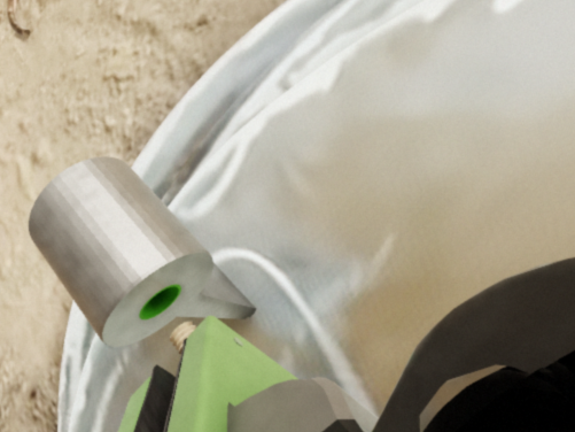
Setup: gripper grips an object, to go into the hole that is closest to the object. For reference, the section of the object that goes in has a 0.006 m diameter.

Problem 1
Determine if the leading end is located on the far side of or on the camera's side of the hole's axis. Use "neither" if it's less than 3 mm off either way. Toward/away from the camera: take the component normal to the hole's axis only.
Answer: Far side
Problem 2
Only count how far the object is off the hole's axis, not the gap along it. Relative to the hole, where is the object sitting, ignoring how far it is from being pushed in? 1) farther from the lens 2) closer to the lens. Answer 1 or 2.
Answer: 1
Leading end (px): (180, 329)
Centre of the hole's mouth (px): (160, 302)
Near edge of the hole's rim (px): (155, 295)
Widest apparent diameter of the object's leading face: 31 px
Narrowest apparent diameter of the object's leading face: 10 px
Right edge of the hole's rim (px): (178, 288)
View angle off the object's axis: 71.0°
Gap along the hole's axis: 5.4 mm
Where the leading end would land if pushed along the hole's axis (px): (164, 309)
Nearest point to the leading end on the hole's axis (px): (177, 323)
